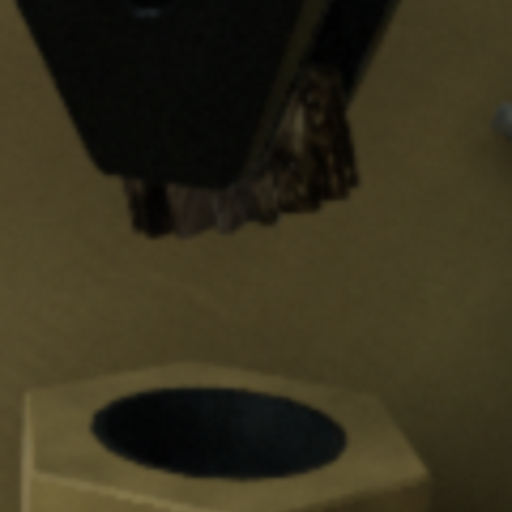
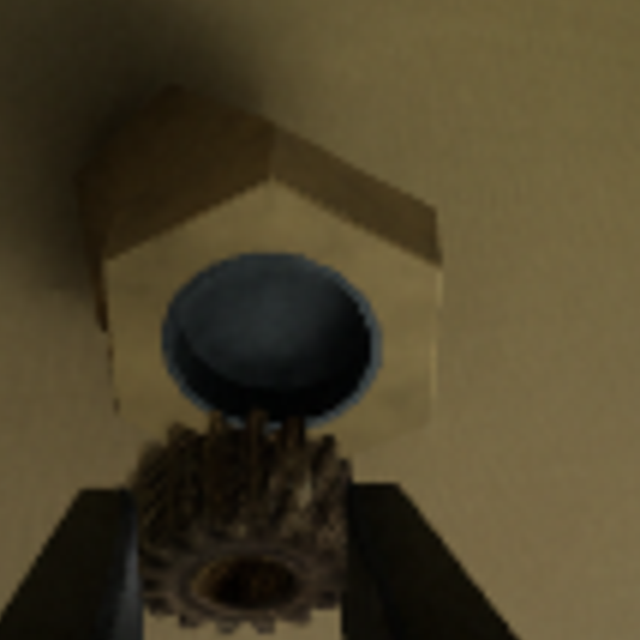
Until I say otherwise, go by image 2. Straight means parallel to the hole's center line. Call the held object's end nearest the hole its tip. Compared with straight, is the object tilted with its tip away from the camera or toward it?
It's tilted with its tip toward the camera.
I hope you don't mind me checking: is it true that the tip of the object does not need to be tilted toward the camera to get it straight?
Yes
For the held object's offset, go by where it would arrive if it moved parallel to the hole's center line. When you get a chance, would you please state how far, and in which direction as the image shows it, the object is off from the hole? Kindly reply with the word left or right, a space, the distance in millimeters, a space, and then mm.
left 1.8 mm
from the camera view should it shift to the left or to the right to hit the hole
to the right
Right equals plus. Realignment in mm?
1.8 mm
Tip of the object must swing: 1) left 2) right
2
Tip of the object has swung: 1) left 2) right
1
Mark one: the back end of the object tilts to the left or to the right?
right
